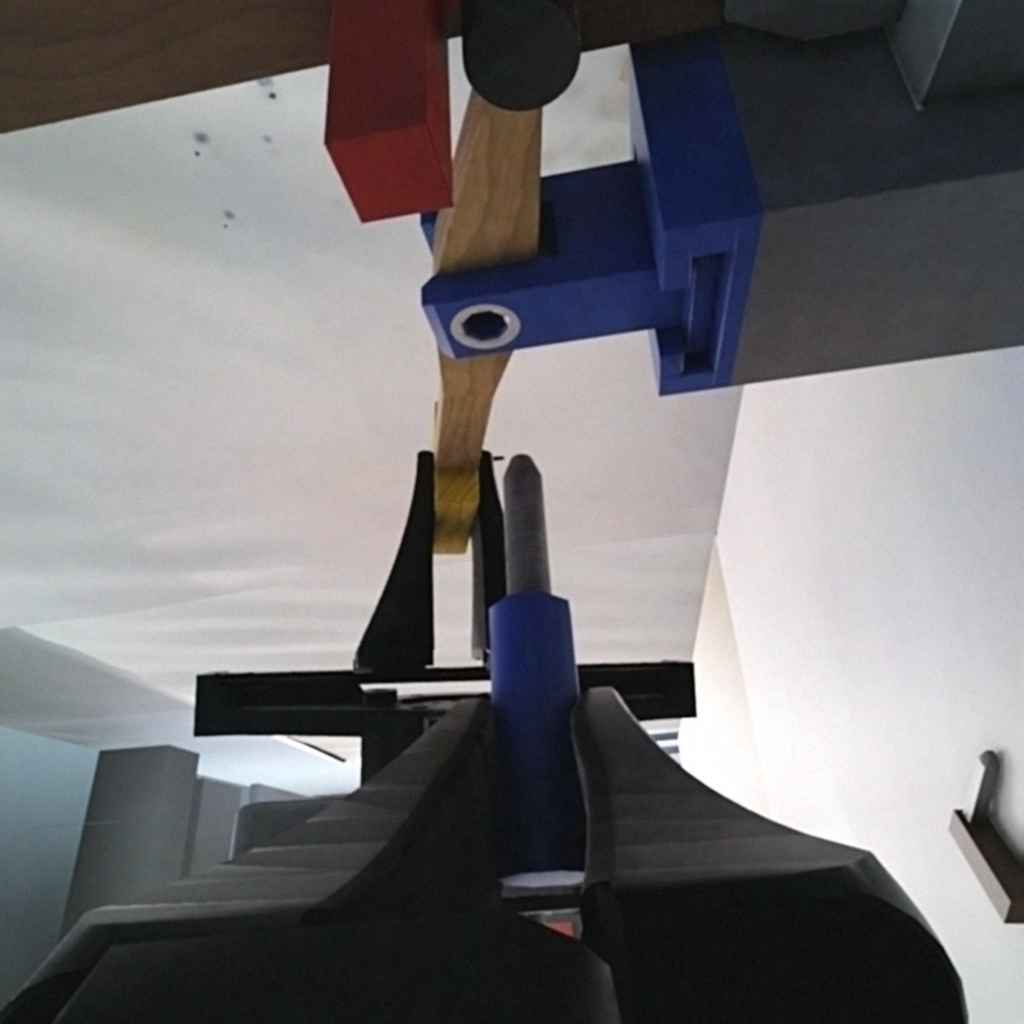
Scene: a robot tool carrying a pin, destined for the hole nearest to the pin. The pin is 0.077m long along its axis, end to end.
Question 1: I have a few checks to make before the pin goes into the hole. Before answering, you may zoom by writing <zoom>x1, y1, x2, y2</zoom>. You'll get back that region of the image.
<zoom>330, 150, 780, 600</zoom>
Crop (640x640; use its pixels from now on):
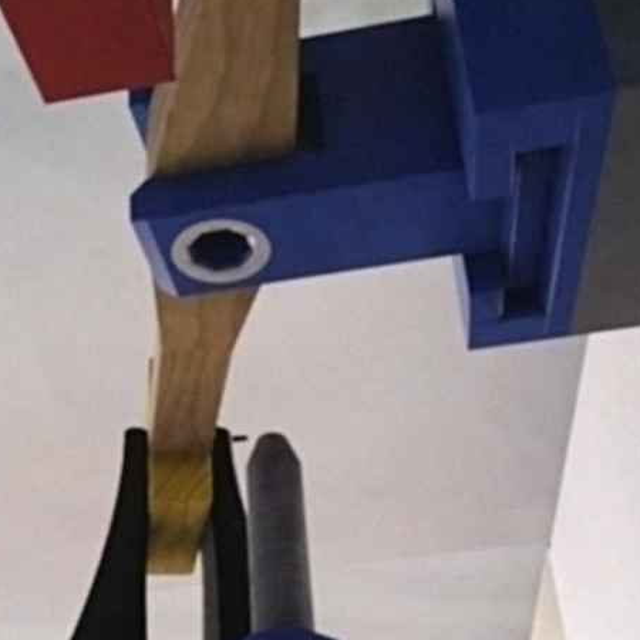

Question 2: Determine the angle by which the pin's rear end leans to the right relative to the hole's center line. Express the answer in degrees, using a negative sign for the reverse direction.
-1

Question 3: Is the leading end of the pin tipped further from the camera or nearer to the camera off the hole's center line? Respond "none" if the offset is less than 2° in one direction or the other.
Further

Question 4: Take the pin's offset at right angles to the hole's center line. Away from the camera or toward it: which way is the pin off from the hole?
away

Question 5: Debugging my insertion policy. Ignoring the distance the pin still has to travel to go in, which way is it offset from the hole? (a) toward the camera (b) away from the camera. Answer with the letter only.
b
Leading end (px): (271, 440)
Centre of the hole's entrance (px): (220, 251)
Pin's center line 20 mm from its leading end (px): (279, 558)
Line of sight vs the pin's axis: 51°
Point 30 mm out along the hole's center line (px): (232, 425)
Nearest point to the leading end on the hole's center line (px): (233, 431)
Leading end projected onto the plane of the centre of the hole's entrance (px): (256, 264)
